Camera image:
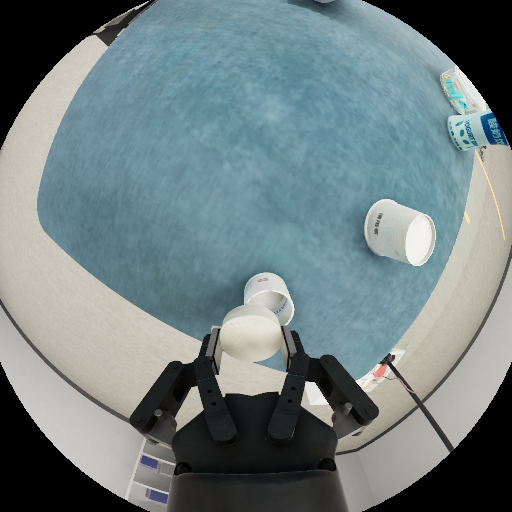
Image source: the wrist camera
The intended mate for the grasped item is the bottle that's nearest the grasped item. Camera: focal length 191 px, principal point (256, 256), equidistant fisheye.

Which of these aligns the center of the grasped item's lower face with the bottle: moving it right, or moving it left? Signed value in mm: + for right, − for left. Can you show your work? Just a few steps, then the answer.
Leading end at (250, 328), bottle at (269, 312)
Gap along the axis ≈ 9.8 mm
Pushed straight on, it lands at (250, 322)
Its miss has a component of 19.1 px left
Scale that way ≈ 1.04 px/mm
Offset = 19.1 / 1.04 = 18.4 mm
=> 18.4

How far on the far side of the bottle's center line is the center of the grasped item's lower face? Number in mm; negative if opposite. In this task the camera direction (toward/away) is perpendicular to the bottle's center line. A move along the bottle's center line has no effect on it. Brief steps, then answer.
Leading end at (250, 328), bottle at (269, 312)
Gap along the axis ≈ 9.8 mm
Pushed straight on, it lands at (250, 322)
Its miss has a component of 8.2 px away from the camera
Scale that way ≈ 0.85 px/mm
Offset = 8.2 / 0.85 = 9.6 mm
=> 9.6
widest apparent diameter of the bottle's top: 51 px
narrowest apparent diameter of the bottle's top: 42 px
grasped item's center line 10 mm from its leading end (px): (251, 335)
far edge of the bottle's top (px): (270, 332)
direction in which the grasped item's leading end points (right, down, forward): [-0.03, -0.28, 0.96]
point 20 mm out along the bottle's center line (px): (271, 324)
